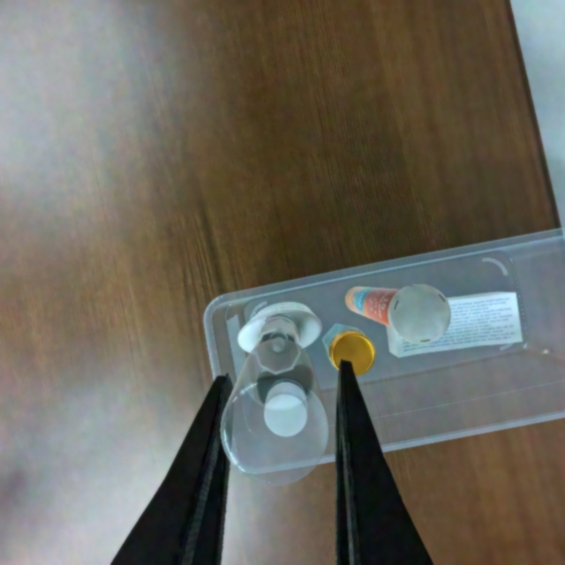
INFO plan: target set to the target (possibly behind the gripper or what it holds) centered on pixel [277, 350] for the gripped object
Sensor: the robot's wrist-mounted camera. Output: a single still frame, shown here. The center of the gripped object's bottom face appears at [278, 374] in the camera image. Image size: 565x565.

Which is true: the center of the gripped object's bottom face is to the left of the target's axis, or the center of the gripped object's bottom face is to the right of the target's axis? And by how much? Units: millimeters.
Right, 2 mm
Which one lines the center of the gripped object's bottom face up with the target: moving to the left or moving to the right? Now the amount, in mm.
Left, 2 mm
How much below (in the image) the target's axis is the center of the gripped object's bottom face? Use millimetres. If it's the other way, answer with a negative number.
3
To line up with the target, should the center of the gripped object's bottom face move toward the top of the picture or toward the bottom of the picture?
Up
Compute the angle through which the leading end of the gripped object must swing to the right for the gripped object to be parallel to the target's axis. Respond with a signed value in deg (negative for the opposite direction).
0
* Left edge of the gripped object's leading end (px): [242, 374]
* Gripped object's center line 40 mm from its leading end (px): [275, 420]
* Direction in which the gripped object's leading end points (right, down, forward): [0.01, 0.00, 1.00]
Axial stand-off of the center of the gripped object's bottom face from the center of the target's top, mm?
Hard to tell when looking along the axis: probably 26 to 42 mm. A side view would help.
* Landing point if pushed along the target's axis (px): [280, 356]
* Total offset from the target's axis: 3 mm
